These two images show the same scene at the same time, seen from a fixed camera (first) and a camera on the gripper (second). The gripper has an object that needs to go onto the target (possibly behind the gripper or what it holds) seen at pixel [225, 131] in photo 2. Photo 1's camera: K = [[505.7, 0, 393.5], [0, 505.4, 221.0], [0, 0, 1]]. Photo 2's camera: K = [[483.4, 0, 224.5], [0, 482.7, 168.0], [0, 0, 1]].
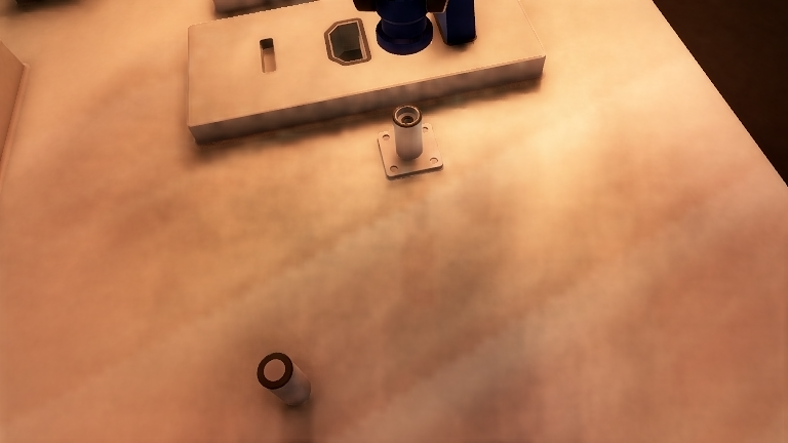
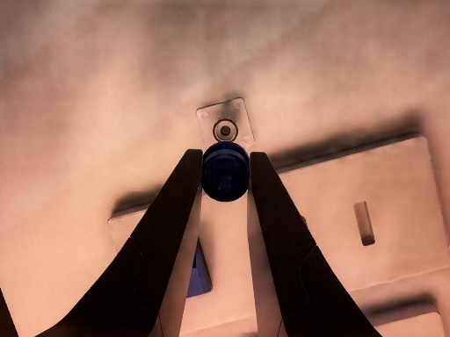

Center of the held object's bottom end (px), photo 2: [225, 165]
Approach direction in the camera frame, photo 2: [0.00, -0.17, 0.98]
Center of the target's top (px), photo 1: [407, 115]
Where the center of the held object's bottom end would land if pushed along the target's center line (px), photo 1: [408, 94]

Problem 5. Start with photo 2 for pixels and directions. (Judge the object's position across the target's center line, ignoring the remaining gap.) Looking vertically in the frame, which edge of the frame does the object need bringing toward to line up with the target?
The top edge

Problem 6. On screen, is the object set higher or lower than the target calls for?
lower
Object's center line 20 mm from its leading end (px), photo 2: [225, 183]
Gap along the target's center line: 20 mm

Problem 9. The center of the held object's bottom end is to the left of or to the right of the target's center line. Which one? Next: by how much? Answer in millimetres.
0 mm
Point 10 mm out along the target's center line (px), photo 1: [405, 89]
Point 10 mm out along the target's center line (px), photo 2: [225, 134]
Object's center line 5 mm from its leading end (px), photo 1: [403, 20]
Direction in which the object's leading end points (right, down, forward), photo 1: [0.06, 0.56, 0.83]
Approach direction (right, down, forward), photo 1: [0.07, 0.50, 0.86]
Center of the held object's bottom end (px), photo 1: [404, 38]

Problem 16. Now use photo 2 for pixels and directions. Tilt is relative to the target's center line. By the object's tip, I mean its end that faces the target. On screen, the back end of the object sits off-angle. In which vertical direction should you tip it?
Up

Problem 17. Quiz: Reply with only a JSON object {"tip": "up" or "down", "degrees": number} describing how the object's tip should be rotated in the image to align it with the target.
{"tip": "down", "degrees": 4}
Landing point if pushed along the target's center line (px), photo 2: [225, 155]
